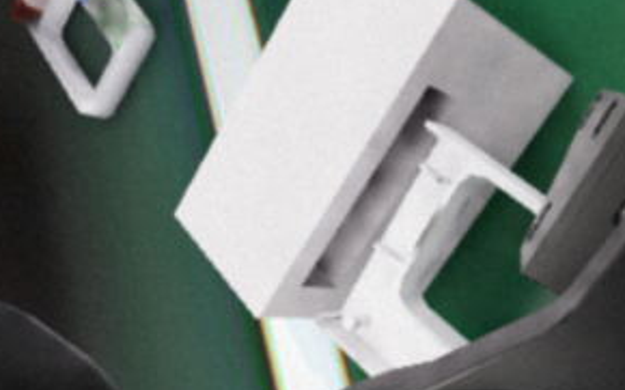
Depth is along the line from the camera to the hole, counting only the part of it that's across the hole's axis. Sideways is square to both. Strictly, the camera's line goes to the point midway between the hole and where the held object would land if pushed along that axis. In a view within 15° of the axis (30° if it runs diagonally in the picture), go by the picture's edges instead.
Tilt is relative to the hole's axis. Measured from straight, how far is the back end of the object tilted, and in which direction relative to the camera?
4°, away from the camera
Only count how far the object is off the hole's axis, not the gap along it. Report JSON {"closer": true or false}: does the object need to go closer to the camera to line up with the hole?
{"closer": false}
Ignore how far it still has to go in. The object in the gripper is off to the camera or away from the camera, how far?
To the camera, 6.7 mm.
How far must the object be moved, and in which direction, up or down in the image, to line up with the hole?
6.2 mm up
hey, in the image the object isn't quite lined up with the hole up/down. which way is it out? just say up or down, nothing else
down
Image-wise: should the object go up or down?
Up
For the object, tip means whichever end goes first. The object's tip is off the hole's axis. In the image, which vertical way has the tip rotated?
Down
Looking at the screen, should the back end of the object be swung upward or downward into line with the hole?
downward
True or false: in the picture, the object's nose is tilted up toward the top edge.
False
